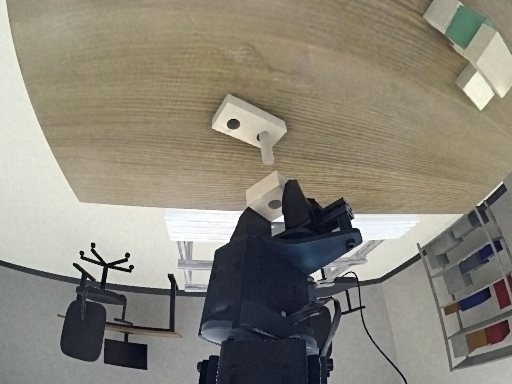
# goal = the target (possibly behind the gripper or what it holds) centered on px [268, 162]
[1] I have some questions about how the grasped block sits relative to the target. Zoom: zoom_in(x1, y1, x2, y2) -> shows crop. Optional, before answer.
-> zoom_in(220, 130, 320, 230)
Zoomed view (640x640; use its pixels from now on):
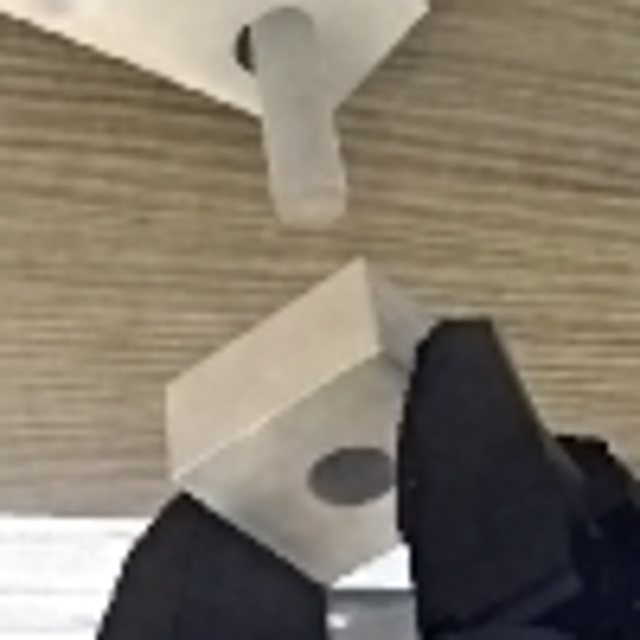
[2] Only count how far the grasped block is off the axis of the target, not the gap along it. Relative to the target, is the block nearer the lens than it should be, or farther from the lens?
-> Farther
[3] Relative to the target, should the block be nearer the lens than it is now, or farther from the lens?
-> Nearer
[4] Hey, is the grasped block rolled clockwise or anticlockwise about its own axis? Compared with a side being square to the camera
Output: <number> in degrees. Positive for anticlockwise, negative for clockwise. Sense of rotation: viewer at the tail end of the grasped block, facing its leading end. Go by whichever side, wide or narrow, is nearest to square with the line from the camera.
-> 31
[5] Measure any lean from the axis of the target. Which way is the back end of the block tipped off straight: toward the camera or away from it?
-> The back end is tipped toward the camera.
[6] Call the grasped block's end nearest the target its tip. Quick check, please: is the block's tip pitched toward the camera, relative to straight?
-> No
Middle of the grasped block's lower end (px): (336, 383)
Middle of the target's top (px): (312, 206)
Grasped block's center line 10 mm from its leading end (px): (346, 445)
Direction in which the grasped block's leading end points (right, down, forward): [-0.08, -0.72, 0.69]
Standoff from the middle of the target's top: 20.5 mm
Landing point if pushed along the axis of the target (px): (316, 256)
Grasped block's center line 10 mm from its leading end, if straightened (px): (346, 451)
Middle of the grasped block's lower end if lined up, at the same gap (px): (333, 334)
